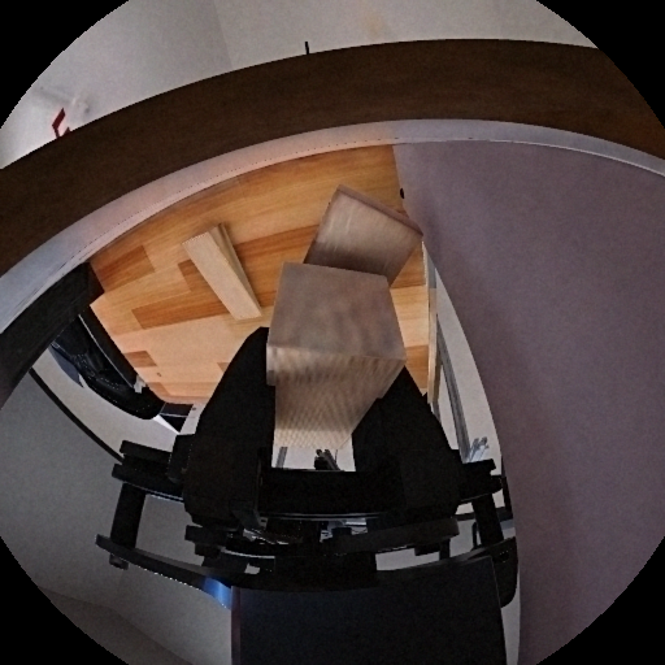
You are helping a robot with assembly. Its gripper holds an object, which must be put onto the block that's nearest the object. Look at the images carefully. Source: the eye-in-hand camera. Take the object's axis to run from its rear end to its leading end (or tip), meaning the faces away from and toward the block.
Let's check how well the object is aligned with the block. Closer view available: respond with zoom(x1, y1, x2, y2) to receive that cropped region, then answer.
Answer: zoom(160, 150, 520, 510)
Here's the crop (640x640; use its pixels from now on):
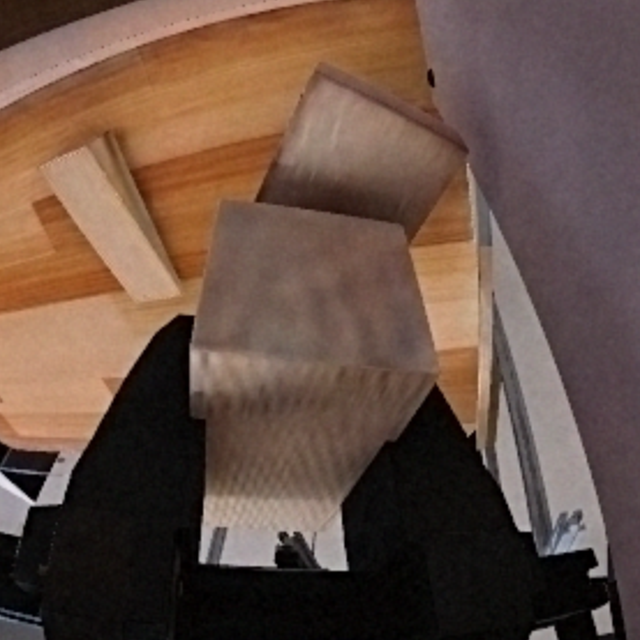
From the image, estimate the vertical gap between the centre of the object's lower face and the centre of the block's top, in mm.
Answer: 7
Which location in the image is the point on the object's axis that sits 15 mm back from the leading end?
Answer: (282, 402)
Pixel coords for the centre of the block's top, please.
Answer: (286, 308)
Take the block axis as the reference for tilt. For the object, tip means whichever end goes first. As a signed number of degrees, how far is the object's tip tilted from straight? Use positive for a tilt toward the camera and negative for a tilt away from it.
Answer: +7°
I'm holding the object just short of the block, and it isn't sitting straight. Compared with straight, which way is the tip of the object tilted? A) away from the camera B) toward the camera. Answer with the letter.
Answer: B
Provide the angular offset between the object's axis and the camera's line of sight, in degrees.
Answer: 50
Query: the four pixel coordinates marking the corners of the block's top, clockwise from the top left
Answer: (311, 69), (472, 152), (273, 444), (172, 406)
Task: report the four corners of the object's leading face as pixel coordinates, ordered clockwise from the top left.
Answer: (219, 195), (403, 221), (322, 421), (207, 411)
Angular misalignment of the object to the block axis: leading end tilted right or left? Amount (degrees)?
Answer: 10 degrees left
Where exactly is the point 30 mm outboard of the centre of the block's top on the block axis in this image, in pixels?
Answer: (257, 422)
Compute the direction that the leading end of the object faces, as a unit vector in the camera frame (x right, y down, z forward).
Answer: [-0.02, -0.74, 0.67]
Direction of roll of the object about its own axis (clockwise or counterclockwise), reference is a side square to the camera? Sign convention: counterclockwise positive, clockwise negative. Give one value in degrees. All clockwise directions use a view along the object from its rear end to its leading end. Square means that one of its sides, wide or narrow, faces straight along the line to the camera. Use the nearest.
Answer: -8
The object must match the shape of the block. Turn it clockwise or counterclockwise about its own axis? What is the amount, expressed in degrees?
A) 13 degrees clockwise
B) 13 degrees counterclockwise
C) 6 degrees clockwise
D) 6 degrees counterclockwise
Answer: A
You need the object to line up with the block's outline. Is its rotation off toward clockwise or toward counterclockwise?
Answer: It's off toward counterclockwise.
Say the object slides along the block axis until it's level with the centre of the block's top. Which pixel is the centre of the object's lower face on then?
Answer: (288, 315)
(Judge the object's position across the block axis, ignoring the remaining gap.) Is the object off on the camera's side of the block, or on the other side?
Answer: the other side
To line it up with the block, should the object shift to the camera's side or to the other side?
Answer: the camera's side
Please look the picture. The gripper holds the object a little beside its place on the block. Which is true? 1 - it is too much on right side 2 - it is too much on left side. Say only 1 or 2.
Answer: 1
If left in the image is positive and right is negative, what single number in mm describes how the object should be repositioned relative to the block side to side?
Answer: +1 mm
